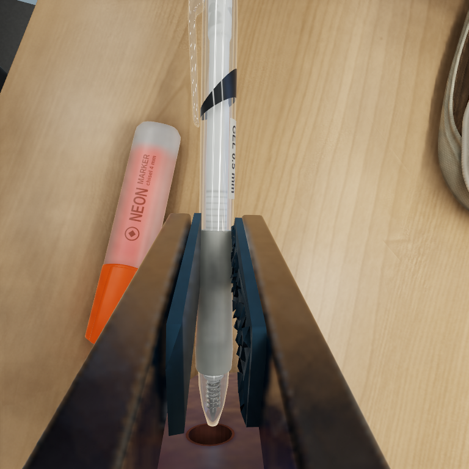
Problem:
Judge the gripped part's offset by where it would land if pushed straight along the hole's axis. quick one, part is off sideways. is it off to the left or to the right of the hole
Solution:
to the right

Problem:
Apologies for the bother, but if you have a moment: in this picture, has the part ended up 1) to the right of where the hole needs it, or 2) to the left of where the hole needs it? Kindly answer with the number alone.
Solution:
1

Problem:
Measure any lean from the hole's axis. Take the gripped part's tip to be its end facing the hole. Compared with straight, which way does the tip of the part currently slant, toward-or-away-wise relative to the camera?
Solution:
Away from the camera

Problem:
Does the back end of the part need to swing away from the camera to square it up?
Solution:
Yes

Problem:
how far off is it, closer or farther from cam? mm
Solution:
farther, 2 mm

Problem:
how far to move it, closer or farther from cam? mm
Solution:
closer, 2 mm
